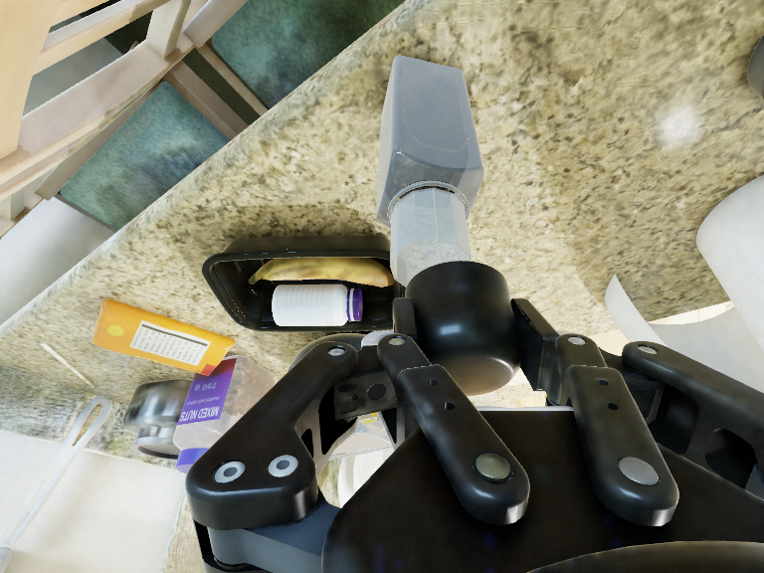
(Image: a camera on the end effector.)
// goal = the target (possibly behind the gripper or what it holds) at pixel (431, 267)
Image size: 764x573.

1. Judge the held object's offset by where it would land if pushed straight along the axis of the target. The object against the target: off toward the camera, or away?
toward the camera
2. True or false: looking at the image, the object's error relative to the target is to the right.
True
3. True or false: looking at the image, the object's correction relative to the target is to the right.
False
